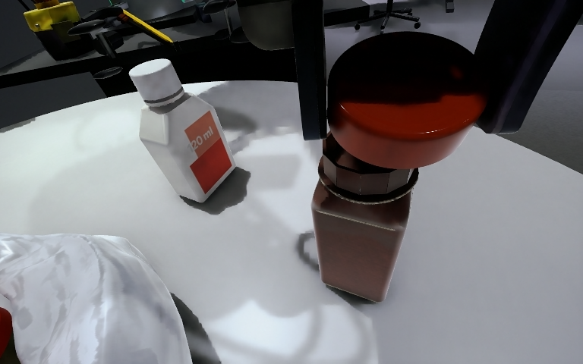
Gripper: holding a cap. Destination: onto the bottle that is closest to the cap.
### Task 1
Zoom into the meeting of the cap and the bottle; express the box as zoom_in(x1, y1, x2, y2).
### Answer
zoom_in(230, 0, 500, 270)
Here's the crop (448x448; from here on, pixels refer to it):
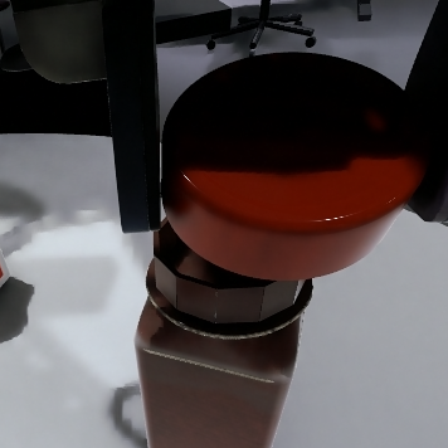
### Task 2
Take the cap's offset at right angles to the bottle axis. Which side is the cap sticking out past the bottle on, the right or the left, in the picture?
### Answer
right
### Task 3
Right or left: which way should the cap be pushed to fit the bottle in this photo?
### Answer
It should be pushed to the left.
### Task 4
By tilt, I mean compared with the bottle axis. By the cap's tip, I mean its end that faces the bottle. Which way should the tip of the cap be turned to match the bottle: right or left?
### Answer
Right
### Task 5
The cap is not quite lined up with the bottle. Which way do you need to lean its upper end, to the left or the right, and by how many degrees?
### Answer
To the left, 4°
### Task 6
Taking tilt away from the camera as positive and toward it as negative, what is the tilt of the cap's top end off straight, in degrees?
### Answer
-16°
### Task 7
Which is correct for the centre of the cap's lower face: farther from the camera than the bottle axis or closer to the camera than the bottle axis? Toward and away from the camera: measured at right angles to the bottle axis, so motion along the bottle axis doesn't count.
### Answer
closer
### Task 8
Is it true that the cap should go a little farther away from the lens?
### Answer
Yes
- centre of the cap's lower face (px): (272, 186)
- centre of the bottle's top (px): (228, 236)
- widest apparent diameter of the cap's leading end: 234 px
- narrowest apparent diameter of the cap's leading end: 167 px
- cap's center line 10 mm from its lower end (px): (283, 147)
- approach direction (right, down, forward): [0.14, 0.70, 0.70]
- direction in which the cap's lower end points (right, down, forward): [0.15, 0.48, 0.87]
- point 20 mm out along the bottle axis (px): (235, 159)
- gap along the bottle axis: 18.0 mm
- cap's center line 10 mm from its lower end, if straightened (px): (279, 138)
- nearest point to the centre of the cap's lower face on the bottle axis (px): (234, 168)
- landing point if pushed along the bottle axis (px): (261, 256)
